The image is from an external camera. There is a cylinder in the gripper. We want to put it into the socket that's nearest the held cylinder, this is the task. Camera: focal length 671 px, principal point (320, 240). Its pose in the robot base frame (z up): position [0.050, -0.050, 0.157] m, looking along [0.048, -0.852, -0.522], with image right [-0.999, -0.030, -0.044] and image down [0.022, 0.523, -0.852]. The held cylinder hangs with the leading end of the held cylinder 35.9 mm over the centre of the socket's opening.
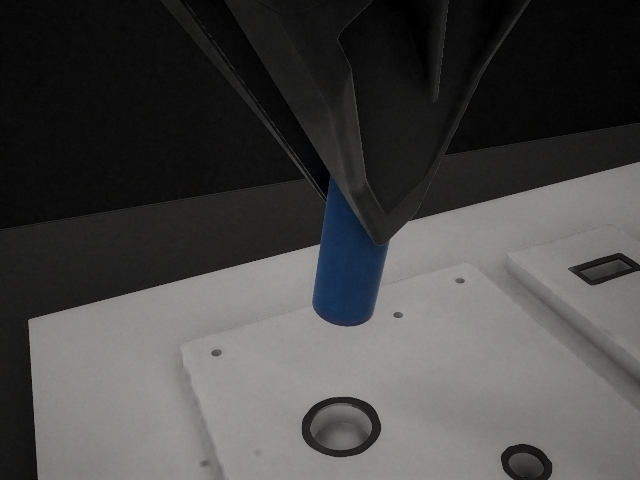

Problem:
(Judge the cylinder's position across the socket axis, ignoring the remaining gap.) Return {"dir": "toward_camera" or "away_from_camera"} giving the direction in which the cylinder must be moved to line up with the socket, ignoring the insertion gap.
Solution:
{"dir": "toward_camera"}
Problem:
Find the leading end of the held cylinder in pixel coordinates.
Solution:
(343, 305)
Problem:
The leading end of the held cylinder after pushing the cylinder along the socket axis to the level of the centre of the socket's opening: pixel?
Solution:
(346, 406)
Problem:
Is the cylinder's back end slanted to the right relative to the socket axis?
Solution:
Yes
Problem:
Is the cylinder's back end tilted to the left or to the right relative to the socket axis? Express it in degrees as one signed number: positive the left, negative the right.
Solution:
-9
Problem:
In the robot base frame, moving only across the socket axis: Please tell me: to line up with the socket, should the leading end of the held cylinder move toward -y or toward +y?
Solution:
+y
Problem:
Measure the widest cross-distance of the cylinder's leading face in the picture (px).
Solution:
63 px
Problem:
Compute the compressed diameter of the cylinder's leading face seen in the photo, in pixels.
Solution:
42 px
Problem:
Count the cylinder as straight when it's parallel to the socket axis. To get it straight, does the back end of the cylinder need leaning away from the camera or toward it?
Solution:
Away from the camera
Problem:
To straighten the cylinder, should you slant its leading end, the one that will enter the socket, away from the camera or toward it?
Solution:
toward
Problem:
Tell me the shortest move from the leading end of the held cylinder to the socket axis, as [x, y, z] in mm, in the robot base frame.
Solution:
[1.5, 7.1, 0.0]
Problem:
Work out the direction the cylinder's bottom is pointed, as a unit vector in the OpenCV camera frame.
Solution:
[-0.12, 0.79, 0.60]
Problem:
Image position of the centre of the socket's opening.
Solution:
(340, 425)
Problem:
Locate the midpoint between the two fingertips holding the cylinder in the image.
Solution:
(369, 204)
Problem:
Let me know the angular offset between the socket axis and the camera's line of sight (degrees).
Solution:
43°
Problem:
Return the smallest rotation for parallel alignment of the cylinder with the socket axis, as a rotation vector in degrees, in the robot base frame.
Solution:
[5, 9, 0]
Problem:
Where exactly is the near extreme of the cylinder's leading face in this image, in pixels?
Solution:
(343, 328)
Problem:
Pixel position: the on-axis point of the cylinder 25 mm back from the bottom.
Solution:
(357, 227)
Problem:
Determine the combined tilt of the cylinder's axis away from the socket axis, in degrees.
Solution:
11°
